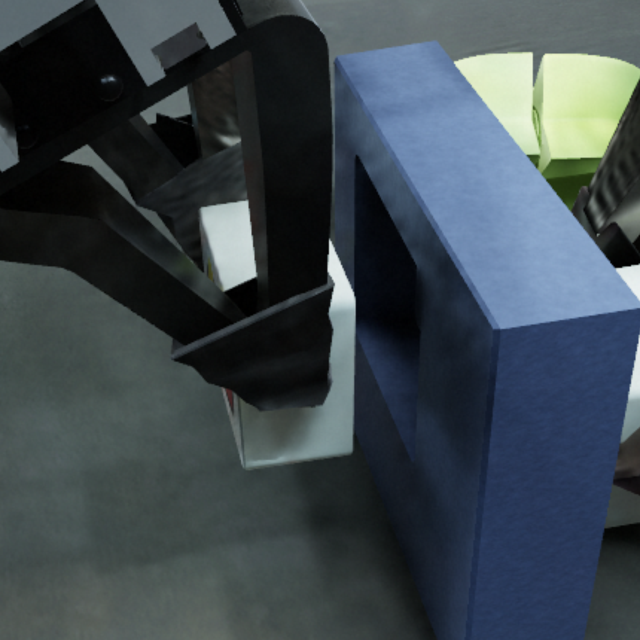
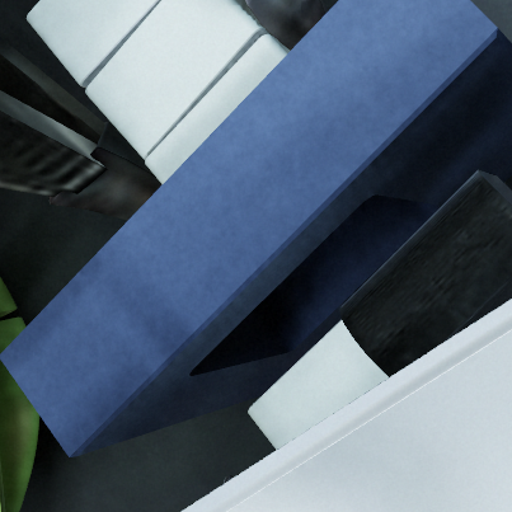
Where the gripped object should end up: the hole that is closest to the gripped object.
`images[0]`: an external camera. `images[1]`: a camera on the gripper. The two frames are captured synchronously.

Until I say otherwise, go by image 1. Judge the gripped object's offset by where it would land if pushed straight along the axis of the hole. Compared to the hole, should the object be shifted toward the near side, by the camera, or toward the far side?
Toward the near side, 3 mm.
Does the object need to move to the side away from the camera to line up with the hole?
No
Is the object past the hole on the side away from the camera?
Yes
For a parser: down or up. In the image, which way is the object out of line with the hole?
down
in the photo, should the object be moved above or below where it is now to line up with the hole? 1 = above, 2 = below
1
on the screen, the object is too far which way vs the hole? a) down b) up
a
